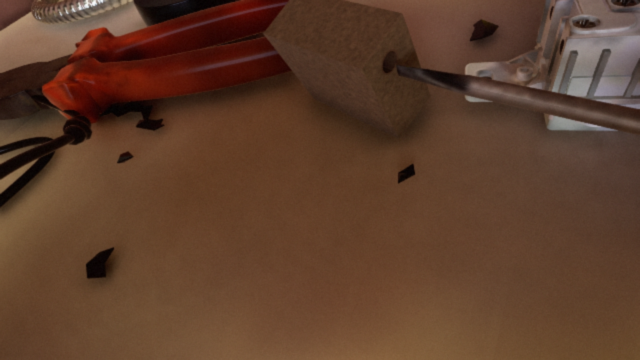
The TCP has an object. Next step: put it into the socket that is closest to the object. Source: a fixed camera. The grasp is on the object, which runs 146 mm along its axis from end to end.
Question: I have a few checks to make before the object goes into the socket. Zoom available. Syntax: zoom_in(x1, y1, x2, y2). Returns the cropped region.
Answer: zoom_in(340, 0, 510, 170)
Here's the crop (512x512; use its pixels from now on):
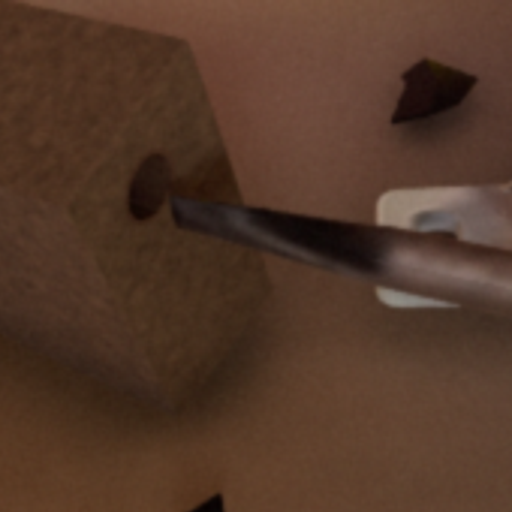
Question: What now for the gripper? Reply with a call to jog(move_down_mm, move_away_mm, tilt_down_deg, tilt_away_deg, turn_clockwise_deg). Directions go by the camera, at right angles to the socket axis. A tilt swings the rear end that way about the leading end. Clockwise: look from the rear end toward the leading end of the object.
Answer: jog(-1.3, -1.5, 6, -7, 0)
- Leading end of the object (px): x=173, y=211
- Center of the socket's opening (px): x=150, y=187
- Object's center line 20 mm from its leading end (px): x=394, y=258
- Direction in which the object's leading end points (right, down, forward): [-0.78, -0.35, 0.52]
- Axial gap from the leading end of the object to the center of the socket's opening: 2.3 mm
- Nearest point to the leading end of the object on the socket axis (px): x=170, y=193
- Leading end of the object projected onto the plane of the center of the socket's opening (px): x=153, y=204
